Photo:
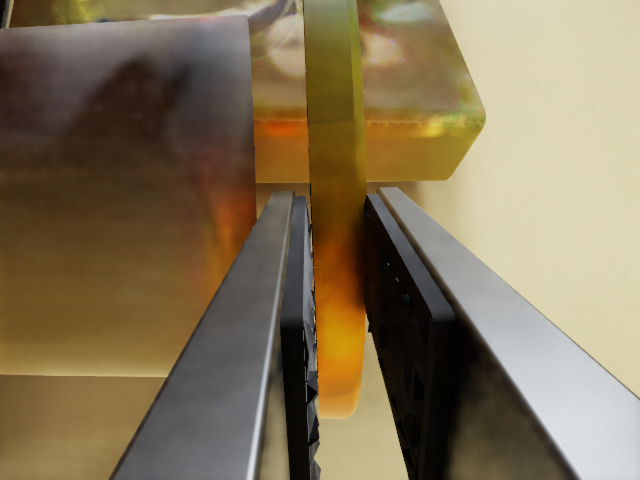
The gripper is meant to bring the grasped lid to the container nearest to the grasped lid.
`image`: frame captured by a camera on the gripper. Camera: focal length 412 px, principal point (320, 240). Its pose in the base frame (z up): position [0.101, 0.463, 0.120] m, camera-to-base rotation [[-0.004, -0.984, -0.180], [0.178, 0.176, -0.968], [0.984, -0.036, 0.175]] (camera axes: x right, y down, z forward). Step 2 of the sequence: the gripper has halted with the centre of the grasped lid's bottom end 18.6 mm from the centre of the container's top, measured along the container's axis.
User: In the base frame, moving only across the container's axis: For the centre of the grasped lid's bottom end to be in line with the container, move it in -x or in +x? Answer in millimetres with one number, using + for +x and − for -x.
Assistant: -3.0
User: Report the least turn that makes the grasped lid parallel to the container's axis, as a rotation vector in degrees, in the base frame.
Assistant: [9, -2, 0]
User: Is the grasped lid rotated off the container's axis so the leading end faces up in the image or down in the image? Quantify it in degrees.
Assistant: Down, 1°
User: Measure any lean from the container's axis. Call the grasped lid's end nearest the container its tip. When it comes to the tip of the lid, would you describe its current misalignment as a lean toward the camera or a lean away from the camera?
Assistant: Away
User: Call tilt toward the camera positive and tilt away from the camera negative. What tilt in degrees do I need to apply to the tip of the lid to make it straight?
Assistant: +9°
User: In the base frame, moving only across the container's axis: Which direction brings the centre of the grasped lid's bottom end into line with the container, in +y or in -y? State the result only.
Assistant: -y
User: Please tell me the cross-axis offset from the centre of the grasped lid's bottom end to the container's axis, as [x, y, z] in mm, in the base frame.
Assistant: [-3.0, -26.2, 0.0]
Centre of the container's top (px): (252, 215)
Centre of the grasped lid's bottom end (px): (311, 214)
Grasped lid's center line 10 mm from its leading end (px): (341, 213)
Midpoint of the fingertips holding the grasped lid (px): (336, 253)
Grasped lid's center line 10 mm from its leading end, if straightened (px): (341, 213)
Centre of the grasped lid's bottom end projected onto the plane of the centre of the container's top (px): (253, 215)
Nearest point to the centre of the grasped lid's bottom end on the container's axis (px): (300, 214)
